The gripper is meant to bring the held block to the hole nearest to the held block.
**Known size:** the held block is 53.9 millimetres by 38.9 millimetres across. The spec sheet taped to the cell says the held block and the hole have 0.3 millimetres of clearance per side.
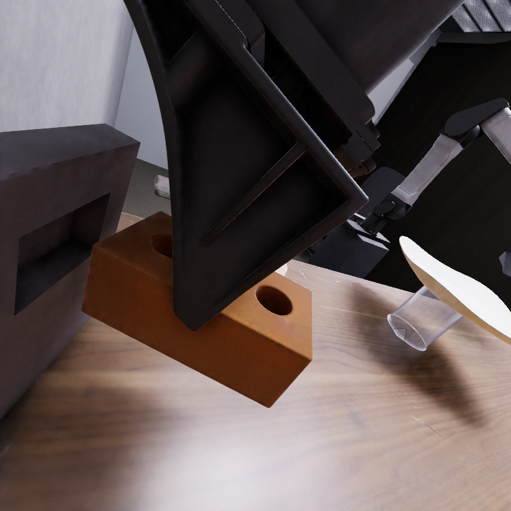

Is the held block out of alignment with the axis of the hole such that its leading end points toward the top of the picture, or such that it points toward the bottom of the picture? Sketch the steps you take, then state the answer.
Leading end at [124, 254]
50 mm back along its center line: [208, 299]
If it were straight, that would be at [211, 294]
The difference has a component of 6.0 px toward the bottom of the picture
At about 1.88 px/mm, that's 6.0 / 1.88 = 3.2 mm
Its back end leans asin(3.2 / 50) = 4° that way, so its leading end points toward the top of the picture
Final answer: up
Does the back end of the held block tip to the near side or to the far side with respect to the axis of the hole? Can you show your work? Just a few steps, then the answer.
If it were straight, the held block would be seen about 76° from end-on
It's seen about 68° from end-on
Its back end leans 76 - 68 = 8° to the near side, so its leading end points to the far side
Final answer: near side
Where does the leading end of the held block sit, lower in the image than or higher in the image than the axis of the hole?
higher
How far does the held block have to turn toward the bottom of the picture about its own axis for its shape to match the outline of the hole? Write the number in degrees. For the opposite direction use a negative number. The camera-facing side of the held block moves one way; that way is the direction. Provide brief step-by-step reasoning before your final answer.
Across its leading end, its midline runs from [117, 282] to [132, 223]
Matched to the hole, that would run from [117, 282] to [132, 224]
So it's rolled about 1° toward the top of the picture
Final answer: +1
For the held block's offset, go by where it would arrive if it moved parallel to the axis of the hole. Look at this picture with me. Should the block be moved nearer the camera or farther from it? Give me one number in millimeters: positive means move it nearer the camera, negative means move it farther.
+14.4 mm
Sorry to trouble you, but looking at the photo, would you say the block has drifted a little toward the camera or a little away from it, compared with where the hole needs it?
away
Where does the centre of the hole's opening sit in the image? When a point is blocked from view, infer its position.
[68, 246]
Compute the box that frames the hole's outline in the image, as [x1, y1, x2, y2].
[14, 191, 110, 316]
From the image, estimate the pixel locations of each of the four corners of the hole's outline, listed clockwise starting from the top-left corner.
[19, 237], [110, 191], [96, 251], [14, 316]
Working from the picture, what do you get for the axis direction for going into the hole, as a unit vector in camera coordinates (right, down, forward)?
[-0.88, -0.44, -0.17]
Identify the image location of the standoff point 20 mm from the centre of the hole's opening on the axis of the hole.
[111, 265]
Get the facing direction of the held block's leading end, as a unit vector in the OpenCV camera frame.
[-0.88, -0.47, -0.02]
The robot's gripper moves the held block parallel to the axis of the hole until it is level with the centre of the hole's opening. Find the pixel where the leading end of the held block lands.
[88, 238]
